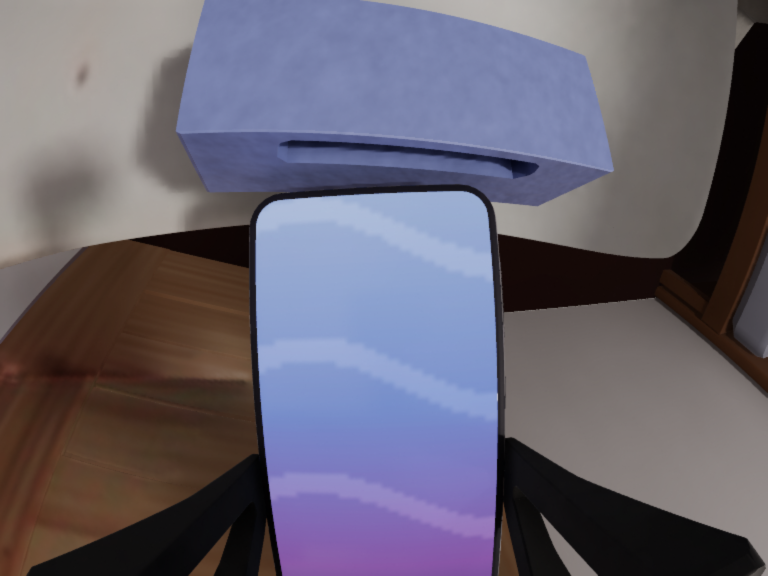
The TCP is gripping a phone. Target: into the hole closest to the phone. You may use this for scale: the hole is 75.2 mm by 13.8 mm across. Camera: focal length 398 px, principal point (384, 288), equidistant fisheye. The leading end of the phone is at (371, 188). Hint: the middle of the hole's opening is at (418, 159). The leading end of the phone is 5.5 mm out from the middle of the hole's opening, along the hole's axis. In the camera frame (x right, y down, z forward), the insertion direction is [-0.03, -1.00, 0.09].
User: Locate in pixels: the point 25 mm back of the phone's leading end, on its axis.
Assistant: (373, 275)
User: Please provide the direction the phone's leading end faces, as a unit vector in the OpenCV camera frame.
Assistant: [-0.04, -1.00, 0.08]
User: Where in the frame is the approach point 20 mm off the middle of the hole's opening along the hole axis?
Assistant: (423, 230)
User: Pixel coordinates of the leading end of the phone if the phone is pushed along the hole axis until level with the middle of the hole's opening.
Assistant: (370, 170)
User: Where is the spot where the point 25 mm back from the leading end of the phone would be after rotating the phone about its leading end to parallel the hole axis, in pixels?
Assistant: (373, 275)
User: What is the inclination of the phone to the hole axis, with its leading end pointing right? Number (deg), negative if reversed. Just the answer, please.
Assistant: 0
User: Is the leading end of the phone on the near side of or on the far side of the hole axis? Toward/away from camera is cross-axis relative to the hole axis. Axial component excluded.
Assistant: Far side
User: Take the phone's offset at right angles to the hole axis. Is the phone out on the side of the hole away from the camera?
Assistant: Yes
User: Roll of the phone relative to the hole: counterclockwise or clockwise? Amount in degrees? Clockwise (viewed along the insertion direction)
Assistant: Counterclockwise, 15°
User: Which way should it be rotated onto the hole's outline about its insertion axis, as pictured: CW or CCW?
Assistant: CW
